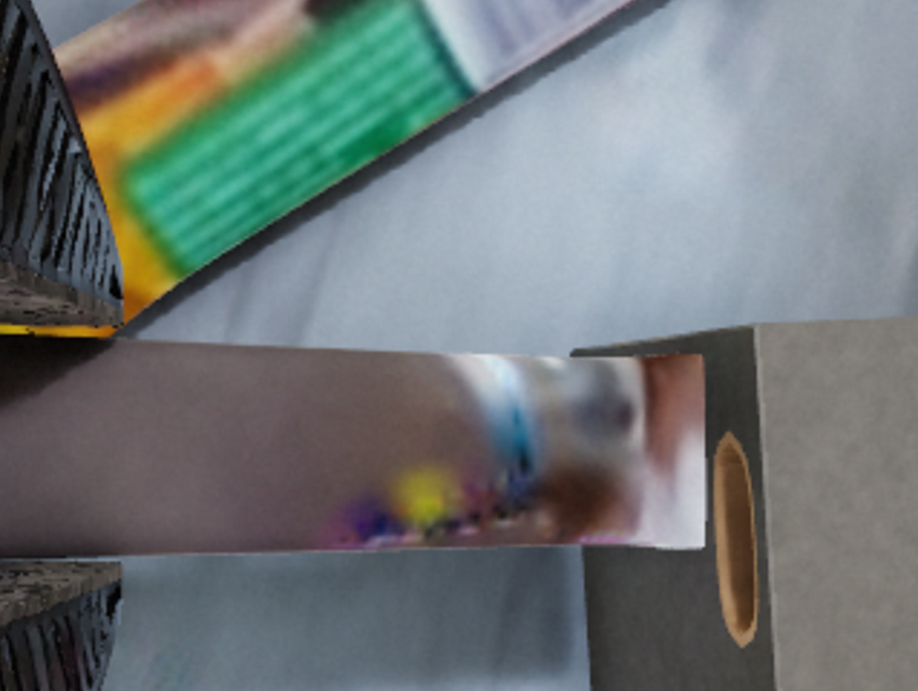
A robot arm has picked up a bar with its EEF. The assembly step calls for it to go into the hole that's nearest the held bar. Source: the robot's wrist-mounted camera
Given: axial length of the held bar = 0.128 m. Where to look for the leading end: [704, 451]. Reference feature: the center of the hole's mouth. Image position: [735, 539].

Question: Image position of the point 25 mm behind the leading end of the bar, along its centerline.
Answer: [517, 449]
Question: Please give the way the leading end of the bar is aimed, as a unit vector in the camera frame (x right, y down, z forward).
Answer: [0.77, 0.01, 0.64]
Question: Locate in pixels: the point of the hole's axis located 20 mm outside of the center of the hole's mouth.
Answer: [578, 553]
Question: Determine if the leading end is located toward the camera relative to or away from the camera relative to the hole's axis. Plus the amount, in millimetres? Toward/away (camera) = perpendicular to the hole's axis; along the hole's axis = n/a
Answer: 8.0 mm toward
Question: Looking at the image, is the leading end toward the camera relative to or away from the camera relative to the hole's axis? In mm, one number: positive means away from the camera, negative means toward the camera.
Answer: -8.0
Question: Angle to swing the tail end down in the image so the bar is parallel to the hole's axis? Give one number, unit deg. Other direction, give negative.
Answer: 3
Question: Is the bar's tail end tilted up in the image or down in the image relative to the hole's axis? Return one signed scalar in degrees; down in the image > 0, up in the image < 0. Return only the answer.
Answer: -3
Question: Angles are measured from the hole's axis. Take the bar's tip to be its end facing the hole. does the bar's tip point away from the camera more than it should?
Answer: yes
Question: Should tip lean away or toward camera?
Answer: toward
